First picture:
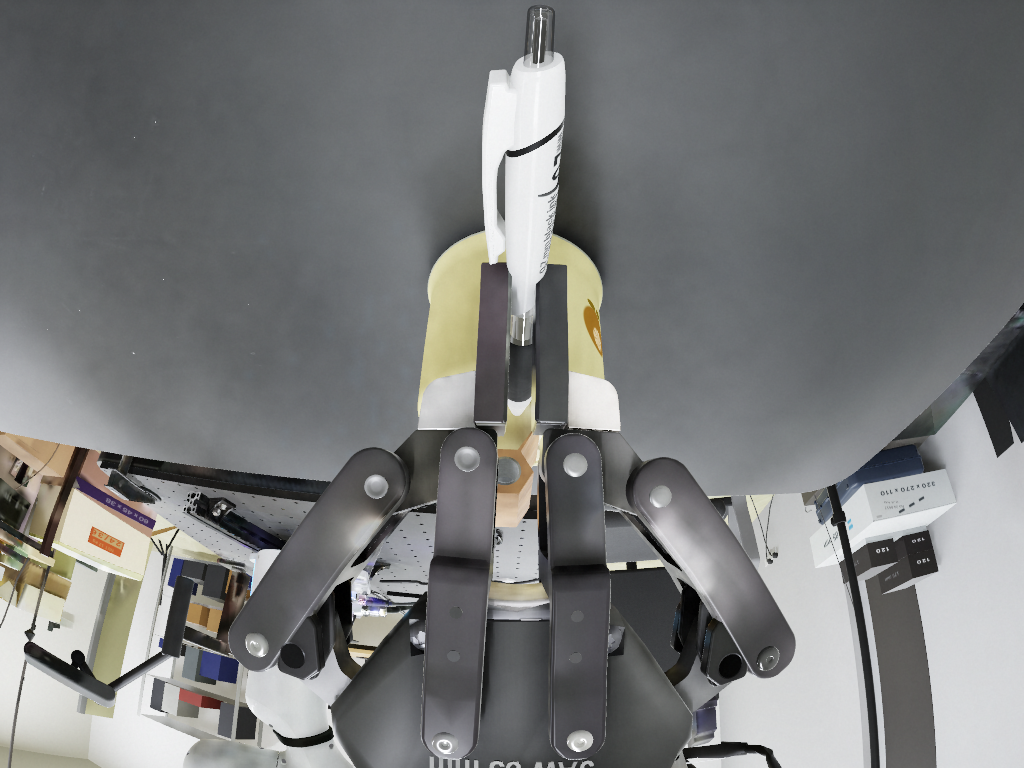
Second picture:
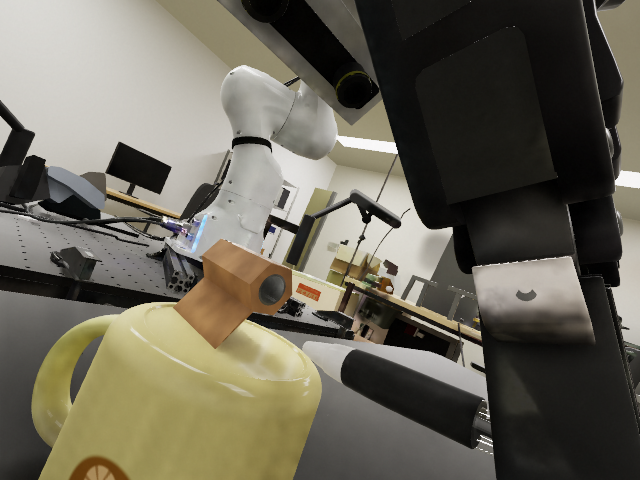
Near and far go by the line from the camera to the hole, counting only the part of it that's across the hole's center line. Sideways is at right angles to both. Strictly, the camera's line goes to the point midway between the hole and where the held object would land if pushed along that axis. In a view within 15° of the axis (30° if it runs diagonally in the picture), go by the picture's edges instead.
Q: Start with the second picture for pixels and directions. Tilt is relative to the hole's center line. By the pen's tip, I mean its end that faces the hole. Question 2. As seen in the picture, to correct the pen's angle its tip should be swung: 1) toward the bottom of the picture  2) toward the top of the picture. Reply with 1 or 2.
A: 2
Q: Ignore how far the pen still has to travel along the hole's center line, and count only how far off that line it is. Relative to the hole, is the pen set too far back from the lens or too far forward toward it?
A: Too far forward toward the lens, 1.0 mm.
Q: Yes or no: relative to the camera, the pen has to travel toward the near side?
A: No
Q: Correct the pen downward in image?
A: No
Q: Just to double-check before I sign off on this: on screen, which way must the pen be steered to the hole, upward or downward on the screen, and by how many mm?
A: Upward, 10.4 mm
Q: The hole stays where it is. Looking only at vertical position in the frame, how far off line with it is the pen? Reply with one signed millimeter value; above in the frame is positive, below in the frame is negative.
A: -10.4 mm
